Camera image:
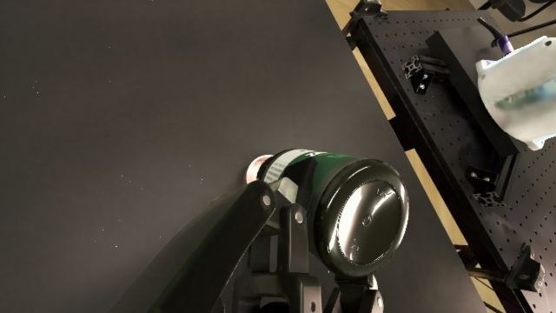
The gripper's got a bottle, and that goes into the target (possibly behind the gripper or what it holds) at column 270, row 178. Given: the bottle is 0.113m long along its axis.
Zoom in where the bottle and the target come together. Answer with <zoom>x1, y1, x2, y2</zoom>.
<zoom>180, 0, 400, 220</zoom>
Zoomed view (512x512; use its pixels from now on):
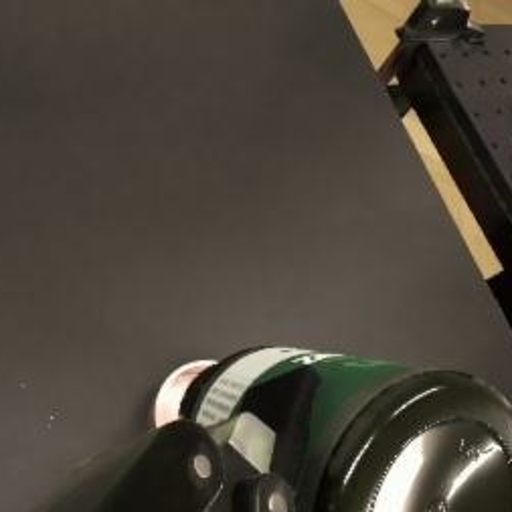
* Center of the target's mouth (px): (212, 415)
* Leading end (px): (231, 415)
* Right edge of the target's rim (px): (261, 419)
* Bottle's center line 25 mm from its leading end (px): (258, 428)
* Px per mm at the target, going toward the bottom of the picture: 2.1
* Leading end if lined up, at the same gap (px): (225, 405)
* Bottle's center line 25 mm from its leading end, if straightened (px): (253, 400)
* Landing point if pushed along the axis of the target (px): (217, 424)
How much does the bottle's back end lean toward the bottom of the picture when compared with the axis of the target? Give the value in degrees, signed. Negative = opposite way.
23.6
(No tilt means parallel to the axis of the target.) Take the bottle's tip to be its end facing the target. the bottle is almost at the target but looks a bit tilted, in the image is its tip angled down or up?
its tip is angled up.
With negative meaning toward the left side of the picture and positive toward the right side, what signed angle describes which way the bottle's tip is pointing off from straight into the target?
-6.4°
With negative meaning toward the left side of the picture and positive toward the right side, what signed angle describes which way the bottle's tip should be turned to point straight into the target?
+6.4°
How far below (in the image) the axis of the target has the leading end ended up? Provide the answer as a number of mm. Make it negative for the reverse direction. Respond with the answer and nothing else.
4
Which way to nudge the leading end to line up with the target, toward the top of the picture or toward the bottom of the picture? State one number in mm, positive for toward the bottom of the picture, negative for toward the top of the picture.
-4
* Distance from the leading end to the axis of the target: 5 mm
